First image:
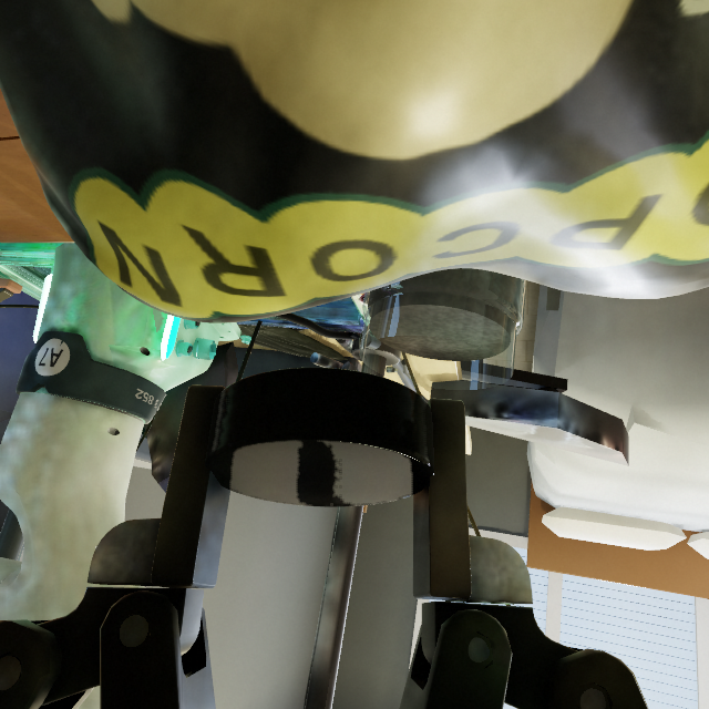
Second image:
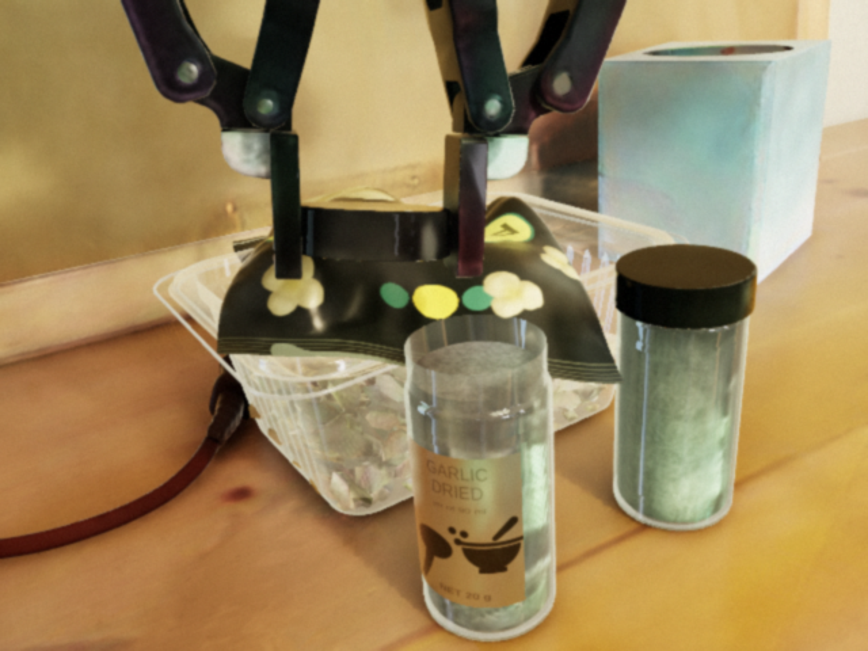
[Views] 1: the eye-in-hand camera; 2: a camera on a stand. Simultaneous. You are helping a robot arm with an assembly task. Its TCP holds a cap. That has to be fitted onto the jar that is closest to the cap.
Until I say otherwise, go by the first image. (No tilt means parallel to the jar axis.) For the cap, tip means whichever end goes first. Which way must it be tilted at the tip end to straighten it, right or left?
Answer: right

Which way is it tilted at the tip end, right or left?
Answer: left

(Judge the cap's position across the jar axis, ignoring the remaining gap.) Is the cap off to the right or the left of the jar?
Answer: It's off to the left.

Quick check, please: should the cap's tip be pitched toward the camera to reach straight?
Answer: Yes

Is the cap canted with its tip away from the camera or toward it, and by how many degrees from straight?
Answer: Tip away from the camera, 10.6°

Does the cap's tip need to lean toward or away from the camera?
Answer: It needs to lean toward the camera.

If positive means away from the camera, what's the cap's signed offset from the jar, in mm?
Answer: -21.7 mm

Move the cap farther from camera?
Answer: Yes
